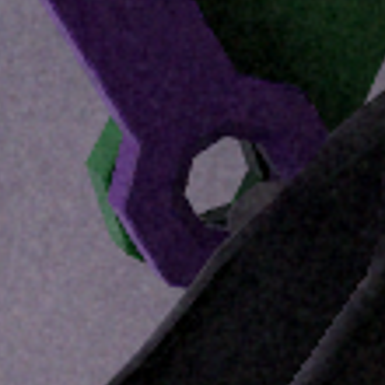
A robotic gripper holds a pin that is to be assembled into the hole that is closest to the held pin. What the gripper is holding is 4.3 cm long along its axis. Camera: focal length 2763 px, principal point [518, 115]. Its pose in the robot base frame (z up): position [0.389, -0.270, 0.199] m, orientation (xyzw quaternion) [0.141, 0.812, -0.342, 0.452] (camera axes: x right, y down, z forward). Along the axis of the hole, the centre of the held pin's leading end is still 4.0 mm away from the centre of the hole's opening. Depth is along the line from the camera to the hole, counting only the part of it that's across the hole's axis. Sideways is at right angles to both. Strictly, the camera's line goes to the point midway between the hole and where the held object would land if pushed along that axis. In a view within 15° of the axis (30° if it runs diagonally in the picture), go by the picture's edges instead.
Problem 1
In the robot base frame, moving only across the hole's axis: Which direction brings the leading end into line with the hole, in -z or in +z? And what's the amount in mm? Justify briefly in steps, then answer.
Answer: Move down in the image ≈ -2.0 mm, along [0.69, 0.72, 0.08]
Move away from the camera ≈ -0.3 mm, along [0.06, 0.05, -1.00]
z: -2.0 × 0.08 + -0.3 × -1.0 = 0.1 mm
Answer: +z, 0.1 mm

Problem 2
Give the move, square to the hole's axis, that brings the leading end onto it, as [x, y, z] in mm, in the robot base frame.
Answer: [-1.4, -1.5, 0.2]

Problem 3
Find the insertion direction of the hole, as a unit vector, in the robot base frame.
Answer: [0.72, -0.69, 0.01]
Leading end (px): [240, 218]
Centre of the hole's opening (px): [237, 188]
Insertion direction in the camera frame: [-0.35, -0.12, 0.93]
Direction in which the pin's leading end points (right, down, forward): [-0.56, -0.04, 0.83]
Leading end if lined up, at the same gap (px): [249, 195]
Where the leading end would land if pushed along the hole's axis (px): [227, 211]
